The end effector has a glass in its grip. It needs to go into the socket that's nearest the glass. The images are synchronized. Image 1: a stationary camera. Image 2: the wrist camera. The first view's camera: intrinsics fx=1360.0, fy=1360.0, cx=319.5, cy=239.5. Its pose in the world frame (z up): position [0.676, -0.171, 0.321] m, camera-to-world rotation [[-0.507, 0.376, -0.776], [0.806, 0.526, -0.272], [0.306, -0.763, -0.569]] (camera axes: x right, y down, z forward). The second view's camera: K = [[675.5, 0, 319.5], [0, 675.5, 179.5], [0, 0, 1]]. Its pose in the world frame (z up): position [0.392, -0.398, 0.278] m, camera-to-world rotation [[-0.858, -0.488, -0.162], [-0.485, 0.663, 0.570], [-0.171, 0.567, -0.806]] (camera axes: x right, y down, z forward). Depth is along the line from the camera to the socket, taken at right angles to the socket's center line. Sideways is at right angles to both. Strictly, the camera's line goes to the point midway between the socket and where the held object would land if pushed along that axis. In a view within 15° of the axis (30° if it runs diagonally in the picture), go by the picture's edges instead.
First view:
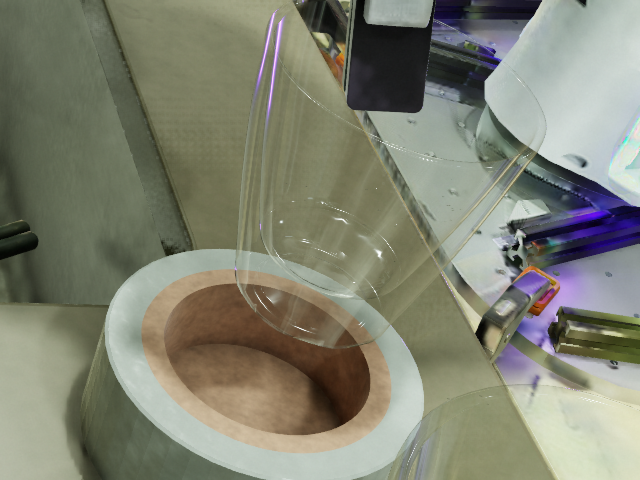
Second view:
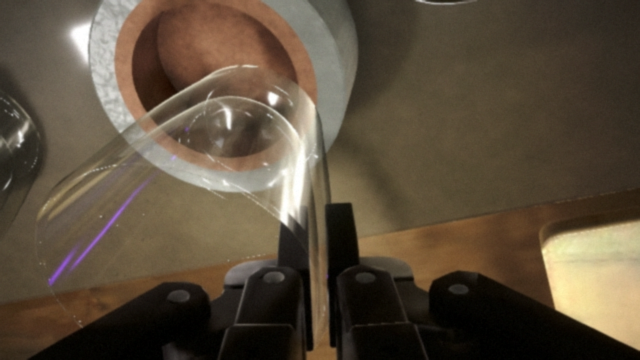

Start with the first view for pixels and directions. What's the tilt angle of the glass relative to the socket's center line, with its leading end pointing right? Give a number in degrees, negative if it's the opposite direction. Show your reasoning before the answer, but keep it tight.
Leading end at (311, 294)
50 mm back along its center line: (375, 155)
If it were straight, that would be at (368, 153)
The difference has a component of 6.8 px right
At about 3.8 px/mm, that's 6.8 / 3.8 = 1.8 mm
Its back end leans asin(1.8 / 50) = 2° that way, so its leading end points left
Final answer: -2
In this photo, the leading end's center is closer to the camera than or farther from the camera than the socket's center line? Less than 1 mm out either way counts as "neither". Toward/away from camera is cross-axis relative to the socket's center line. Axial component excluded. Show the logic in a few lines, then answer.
The first view: leading end at (311, 294), socket at (269, 355)
The second view: leading end at (254, 125), socket at (214, 85)
Let g be the gap along the axis, d the offset away from the first view's camera, and s the offset to the right in the first view
s ≈ 4.6 mm
In the first view it looks 20.4 mm out along the axis: 0.77 g + 0.64 d - 0.01 s = 20.4
In the second view it looks 18.4 mm across the axis (right is positive): 0.92 d + 0.4 s = 18.4
Solving: g = 11.6 mm, d = 18.0 mm
Final answer: Farther
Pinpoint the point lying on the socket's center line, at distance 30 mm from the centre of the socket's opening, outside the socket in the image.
(301, 274)
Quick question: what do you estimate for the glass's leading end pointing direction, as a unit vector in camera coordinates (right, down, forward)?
[-0.34, 0.75, 0.56]
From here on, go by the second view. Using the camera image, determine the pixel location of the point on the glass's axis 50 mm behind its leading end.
(210, 221)
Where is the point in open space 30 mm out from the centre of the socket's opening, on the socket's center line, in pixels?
(185, 129)
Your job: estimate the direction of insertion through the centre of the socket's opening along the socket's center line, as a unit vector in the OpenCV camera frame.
[0.17, -0.57, 0.81]
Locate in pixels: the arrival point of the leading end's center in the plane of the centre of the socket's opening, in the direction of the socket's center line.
(262, 109)
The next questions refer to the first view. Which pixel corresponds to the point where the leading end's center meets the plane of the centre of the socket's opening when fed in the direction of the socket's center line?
(299, 323)
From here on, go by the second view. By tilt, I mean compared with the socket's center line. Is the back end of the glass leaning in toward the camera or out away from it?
away
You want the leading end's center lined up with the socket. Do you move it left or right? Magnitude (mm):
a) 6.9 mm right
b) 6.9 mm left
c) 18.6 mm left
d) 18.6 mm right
c
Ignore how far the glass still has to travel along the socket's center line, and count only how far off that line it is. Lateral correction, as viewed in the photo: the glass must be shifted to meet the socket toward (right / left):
Left
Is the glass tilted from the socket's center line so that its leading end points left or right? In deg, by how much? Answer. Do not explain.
Left, 1 deg
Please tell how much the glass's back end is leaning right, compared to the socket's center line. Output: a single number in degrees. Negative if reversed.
1
